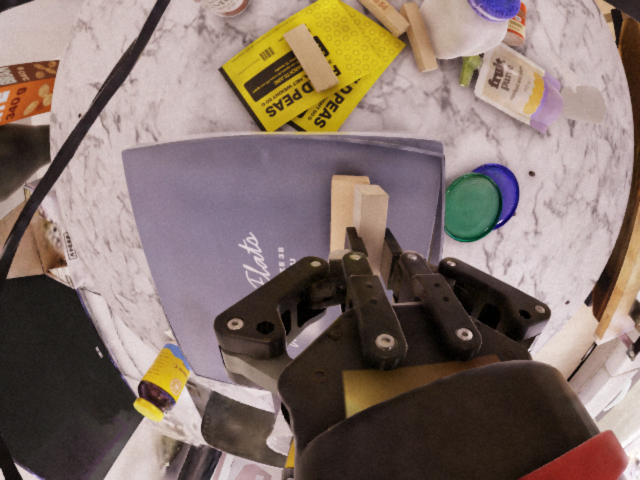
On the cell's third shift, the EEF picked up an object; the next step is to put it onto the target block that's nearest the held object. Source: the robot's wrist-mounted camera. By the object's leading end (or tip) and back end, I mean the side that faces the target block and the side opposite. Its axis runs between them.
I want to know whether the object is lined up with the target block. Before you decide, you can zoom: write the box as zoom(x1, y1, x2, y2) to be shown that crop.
zoom(260, 100, 470, 310)
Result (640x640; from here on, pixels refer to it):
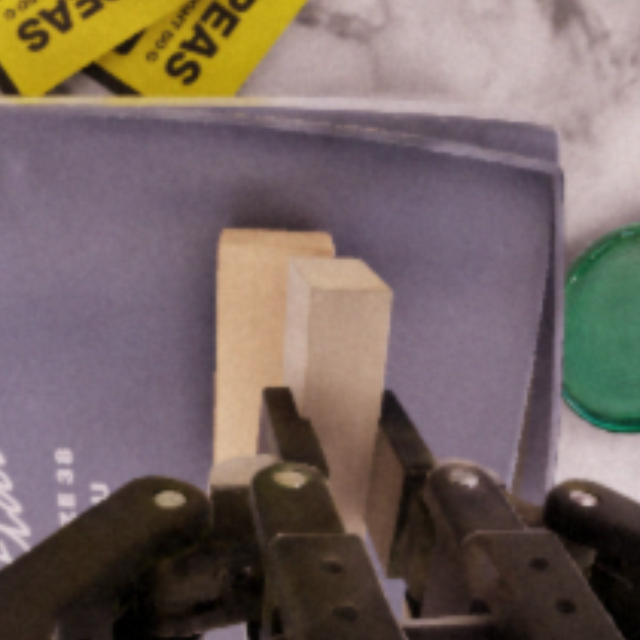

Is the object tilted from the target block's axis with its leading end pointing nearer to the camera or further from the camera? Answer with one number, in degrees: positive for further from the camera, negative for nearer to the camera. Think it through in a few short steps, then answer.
Leading end at (312, 431)
20 mm back along its center line: (329, 472)
If it were straight, that would be at (315, 477)
The difference has a component of 4.5 px nearer to the camera
At about 4.53 px/mm, that's 4.5 / 4.53 = 1.0 mm
Its back end leans asin(1.0 / 20) = 3° that way, so its leading end points further from the camera
=> 3

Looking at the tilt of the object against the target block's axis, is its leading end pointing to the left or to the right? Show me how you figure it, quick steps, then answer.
Leading end at (312, 431)
20 mm back along its center line: (329, 472)
If it were straight, that would be at (315, 477)
The difference has a component of 14.6 px to the right
At about 5.18 px/mm, that's 14.6 / 5.18 = 2.8 mm
Its back end leans asin(2.8 / 20) = 8° that way, so its leading end points to the left
=> Left

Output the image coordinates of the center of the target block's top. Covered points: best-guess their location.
(269, 402)

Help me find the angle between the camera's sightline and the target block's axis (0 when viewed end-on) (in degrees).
25°

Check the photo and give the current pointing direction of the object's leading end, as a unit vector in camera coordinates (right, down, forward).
[-0.03, -0.39, 0.92]

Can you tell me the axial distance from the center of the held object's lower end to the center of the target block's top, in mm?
17.8 mm

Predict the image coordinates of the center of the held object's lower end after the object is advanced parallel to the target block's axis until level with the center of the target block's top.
(310, 396)
